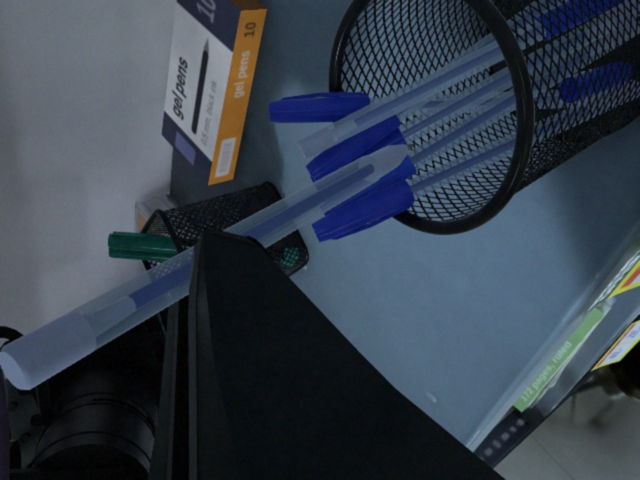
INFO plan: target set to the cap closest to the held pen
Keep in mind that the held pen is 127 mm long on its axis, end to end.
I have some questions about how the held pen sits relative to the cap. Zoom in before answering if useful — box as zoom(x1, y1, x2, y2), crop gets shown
zoom(270, 0, 640, 370)
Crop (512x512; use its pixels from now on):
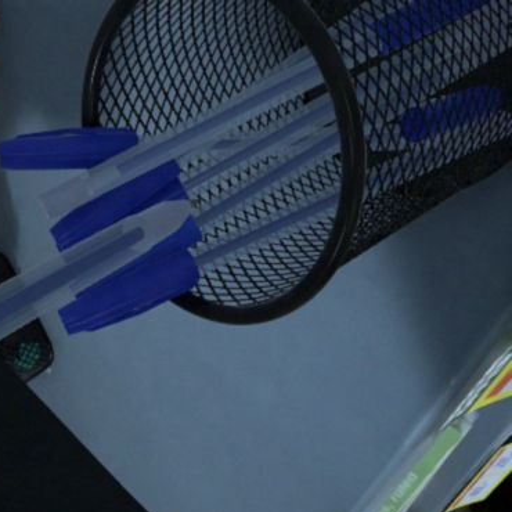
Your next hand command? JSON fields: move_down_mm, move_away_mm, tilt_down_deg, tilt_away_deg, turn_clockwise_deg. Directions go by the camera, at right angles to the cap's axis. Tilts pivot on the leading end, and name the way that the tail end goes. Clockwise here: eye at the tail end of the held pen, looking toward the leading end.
{"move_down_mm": 0.4, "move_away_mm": -0.6, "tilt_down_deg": -5, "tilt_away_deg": 15, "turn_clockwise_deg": 0}
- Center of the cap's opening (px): (414, 124)
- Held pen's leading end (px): (198, 199)
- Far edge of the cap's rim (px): (401, 129)
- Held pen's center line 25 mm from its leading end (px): (137, 233)
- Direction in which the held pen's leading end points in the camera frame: [0.57, -0.37, 0.73]
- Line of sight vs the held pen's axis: 31.5°
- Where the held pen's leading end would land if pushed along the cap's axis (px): (411, 124)
